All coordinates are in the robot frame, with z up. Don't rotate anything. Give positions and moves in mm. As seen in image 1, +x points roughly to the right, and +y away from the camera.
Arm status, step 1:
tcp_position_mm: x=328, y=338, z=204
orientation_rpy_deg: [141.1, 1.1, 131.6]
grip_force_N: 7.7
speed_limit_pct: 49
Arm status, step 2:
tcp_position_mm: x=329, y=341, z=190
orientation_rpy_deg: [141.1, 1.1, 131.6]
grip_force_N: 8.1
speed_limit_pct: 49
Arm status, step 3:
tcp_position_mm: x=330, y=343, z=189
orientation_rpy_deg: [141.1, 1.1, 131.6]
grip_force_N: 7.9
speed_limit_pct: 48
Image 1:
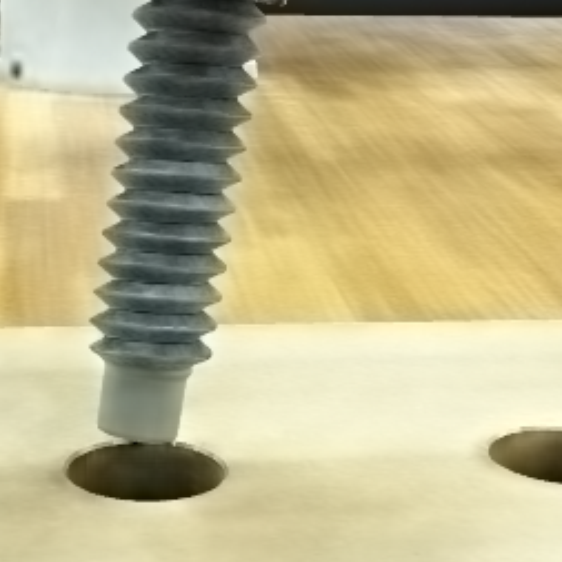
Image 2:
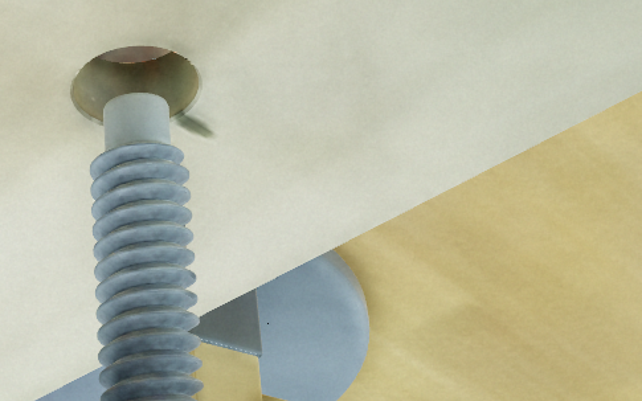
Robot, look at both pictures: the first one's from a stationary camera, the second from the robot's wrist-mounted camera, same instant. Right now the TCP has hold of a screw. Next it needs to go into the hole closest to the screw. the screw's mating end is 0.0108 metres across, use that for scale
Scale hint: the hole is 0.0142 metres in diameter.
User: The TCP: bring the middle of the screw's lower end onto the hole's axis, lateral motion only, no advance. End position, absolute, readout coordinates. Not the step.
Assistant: x=331, y=344, z=189
